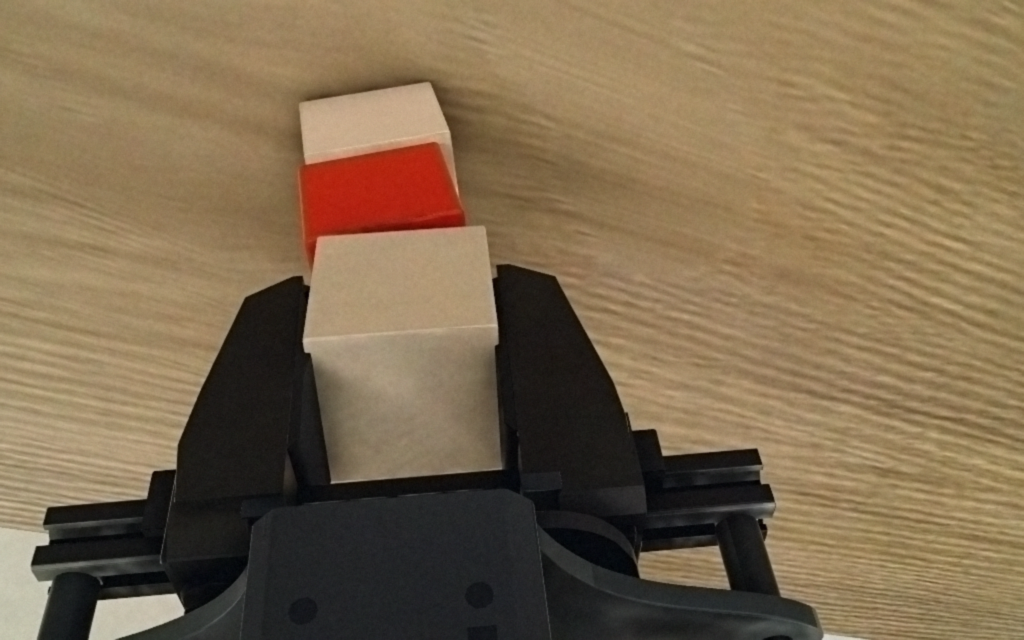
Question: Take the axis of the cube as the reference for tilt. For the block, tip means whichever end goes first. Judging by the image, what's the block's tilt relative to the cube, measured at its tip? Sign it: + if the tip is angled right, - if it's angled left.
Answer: 7°

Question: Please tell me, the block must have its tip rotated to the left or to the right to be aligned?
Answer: To the left.

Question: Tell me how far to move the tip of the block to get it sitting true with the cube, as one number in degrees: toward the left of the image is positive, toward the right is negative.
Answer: 7°

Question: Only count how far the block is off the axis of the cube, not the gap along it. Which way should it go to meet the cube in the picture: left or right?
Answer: Left

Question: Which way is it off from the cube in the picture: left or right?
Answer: Right

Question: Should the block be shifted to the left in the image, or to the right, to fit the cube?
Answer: It should be shifted to the left.

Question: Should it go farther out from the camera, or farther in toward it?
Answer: Farther out from the camera, 1.5 mm.

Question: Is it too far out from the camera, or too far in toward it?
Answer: Too far in toward the camera, 1.5 mm.

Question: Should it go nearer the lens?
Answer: No

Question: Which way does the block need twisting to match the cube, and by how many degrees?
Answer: Counterclockwise, 4°
